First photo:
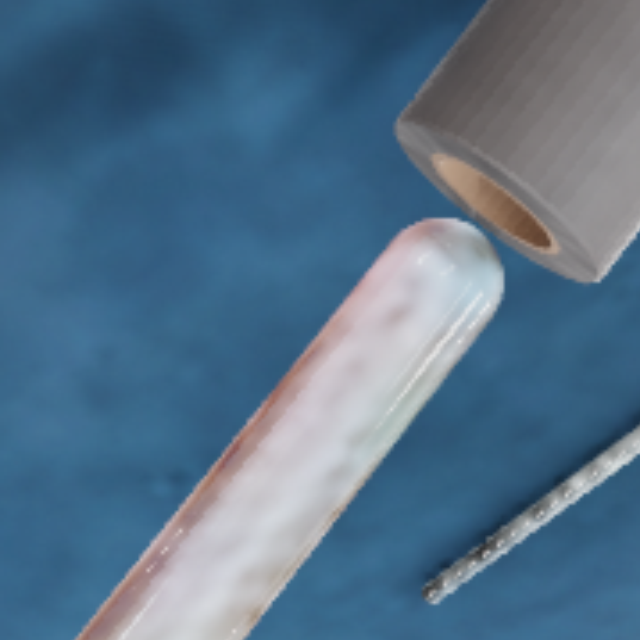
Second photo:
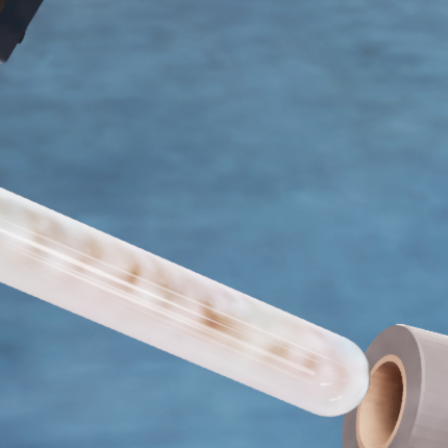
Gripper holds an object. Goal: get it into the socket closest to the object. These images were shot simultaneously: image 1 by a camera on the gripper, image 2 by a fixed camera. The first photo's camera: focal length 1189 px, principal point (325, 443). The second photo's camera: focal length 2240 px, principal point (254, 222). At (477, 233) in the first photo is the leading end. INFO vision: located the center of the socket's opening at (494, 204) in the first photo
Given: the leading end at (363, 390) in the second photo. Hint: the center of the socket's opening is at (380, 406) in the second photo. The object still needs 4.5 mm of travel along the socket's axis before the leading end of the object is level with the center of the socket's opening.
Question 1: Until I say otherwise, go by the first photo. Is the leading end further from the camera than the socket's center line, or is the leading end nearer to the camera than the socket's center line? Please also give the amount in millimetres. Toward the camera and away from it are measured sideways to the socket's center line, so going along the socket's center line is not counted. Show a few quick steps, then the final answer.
The first photo: leading end at (477, 233), socket at (494, 204)
The second photo: leading end at (363, 390), socket at (380, 406)
Let g be the gap along the axis, d the offset away from the first photo's camera, and s the offset to the right in the first photo
s ≈ 0.5 mm
In the first photo it looks 3.9 mm out along the axis: 0.98 g + 0.21 d = 3.9
In the second photo it looks -2.1 mm across the axis (down is positive): 1.0 d + 0.09 s = -2.1
Solving: g = 4.4 mm, d = -2.1 mm
So: Nearer, 2.1 mm
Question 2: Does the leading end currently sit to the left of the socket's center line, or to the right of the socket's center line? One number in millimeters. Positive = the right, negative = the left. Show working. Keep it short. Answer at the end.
Leading end at (477, 233), socket at (494, 204)
Gap along the axis ≈ 4.5 mm
Pushed straight in, it lands at (500, 204)
Its miss has a component of 4.1 px to the right
Scale that way ≈ 8.16 px/mm
Offset = 4.1 / 8.16 = 0.5 mm
So: +0.5
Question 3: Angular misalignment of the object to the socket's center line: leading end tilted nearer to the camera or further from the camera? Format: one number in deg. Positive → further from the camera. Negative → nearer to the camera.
+8
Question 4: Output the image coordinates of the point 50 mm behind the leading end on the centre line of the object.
(222, 559)
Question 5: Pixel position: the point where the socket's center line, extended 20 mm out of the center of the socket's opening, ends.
(395, 333)
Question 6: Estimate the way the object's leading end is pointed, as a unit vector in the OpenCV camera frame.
[0.61, -0.78, 0.12]
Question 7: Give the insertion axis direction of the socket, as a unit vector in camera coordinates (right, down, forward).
[0.61, -0.79, -0.03]
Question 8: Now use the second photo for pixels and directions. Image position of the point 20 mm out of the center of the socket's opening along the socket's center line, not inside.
(285, 382)
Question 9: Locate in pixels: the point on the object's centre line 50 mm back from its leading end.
(129, 290)
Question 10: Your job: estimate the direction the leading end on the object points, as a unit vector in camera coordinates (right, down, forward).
[0.85, 0.38, 0.35]
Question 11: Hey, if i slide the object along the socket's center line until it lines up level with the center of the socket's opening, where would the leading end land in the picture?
(384, 395)
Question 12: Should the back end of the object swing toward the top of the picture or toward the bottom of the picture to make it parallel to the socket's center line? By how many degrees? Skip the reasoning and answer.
Down, 8°
